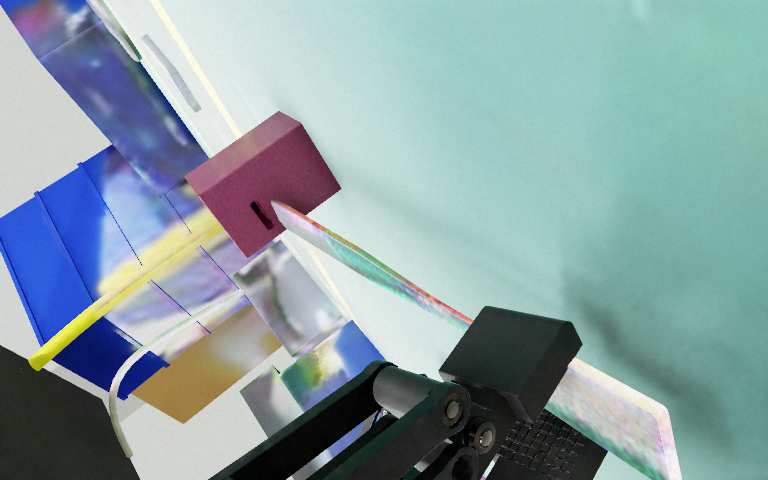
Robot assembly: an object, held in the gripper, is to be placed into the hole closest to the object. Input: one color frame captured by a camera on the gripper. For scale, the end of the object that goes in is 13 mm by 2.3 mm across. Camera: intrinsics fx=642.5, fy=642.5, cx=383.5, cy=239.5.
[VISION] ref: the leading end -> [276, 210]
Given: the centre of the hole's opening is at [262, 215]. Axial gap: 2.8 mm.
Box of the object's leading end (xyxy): [270, 198, 283, 222]
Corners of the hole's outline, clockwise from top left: [249, 204], [256, 199], [275, 225], [268, 231]
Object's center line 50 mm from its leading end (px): [327, 241]
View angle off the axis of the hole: 24°
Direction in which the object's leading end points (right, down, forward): [-0.48, -0.24, 0.84]
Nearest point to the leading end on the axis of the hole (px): [264, 217]
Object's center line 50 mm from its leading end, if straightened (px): [322, 254]
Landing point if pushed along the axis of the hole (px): [274, 208]

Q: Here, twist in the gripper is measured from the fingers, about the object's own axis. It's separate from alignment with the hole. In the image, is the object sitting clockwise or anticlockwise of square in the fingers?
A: clockwise

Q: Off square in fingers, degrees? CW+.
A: +11°

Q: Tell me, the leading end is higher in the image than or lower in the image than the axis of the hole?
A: Higher

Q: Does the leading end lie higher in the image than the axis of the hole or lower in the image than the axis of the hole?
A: Higher

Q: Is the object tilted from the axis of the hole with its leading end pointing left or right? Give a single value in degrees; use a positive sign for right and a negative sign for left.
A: -3

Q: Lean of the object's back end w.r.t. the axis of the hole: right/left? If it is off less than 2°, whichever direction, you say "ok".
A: Right

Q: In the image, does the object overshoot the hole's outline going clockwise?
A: Yes.

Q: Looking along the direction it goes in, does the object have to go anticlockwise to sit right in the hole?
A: Yes

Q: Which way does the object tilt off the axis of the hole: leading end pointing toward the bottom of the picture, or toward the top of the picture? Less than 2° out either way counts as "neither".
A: Down

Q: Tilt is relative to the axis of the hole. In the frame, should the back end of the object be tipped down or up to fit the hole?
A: down
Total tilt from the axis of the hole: 6°
